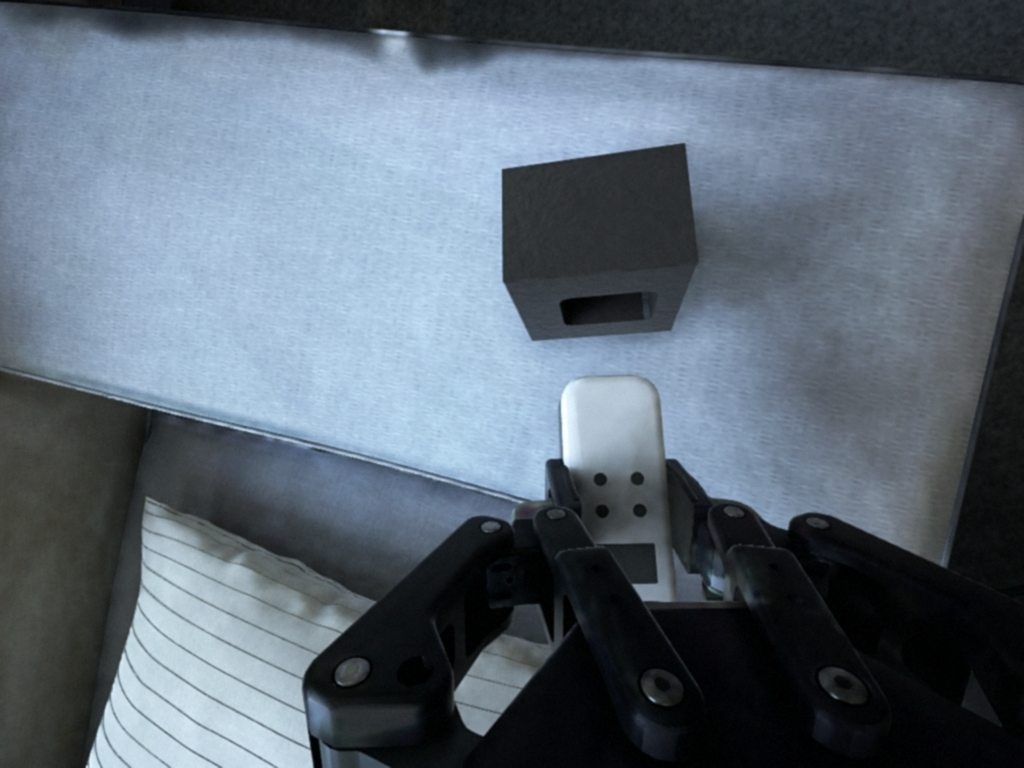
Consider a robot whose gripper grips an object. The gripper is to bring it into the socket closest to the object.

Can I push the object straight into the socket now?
Not yet. Roll the object 10° anticlockwise, as seen from its rear end. Shift the object 3 mm to the right and 2 mm nearer to the camera. Then slide it straight in.

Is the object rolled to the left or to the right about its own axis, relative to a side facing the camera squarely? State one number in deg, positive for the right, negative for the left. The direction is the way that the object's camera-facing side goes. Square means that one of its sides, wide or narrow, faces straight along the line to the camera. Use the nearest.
11

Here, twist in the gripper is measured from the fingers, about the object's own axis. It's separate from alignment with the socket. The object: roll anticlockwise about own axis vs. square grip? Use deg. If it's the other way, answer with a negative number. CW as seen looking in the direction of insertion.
0
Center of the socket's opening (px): (607,309)
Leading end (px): (604,381)
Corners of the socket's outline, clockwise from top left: (558,299), (659,290), (652,319), (564,326)
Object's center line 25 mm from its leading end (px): (608,449)
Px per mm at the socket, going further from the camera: 1.0
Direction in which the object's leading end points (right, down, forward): [-0.02, -0.98, 0.22]

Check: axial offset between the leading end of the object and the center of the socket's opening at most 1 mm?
No
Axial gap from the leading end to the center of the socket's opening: 27 mm
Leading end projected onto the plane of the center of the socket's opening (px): (600,312)
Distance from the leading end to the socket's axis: 3 mm
